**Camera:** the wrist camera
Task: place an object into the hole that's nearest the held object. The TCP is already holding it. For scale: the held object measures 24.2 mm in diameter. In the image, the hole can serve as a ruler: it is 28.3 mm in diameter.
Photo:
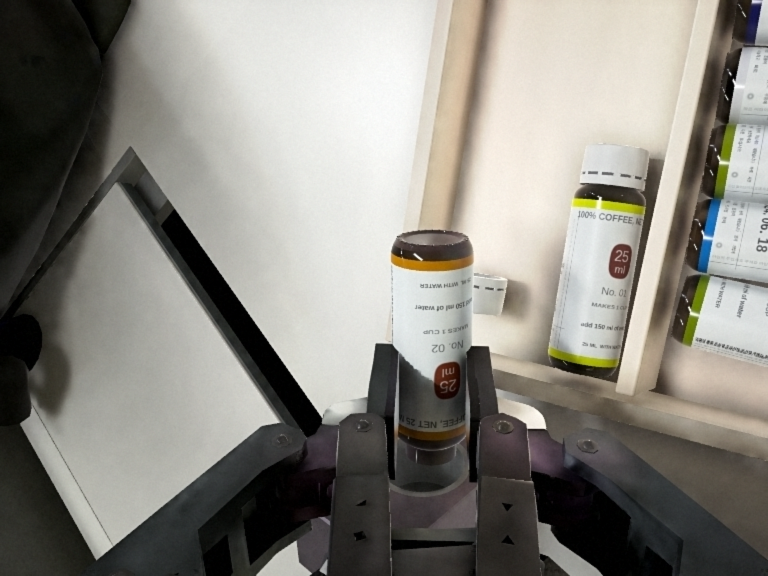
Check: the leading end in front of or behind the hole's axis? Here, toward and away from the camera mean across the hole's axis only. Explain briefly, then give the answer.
Leading end at [430, 451], hole at [421, 461]
Gap along the axis ≈ 9.8 mm
Pushed straight in, it lands at [430, 475]
Its miss has a component of 13.5 px toward the viewer
Scale that way ≈ 2.07 px/mm
Offset = 13.5 / 2.07 = 6.5 mm
Answer: in front
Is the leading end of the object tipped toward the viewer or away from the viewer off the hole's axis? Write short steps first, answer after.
If it were straight, the object would be seen about 50° from end-on
It's seen about 59° from end-on
Its tail end leans 59 - 50 = 9° away from the viewer, so its leading end points toward the viewer
Answer: toward
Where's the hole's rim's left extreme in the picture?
[379, 461]
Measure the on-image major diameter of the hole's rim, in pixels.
85 px
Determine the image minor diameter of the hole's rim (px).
57 px
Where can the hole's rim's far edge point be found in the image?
[421, 434]
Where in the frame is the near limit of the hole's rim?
[421, 492]
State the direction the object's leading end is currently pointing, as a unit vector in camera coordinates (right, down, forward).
[0.01, 0.95, 0.30]
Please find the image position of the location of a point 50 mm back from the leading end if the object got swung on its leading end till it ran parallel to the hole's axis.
[430, 313]
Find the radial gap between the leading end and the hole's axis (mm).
7.2 mm
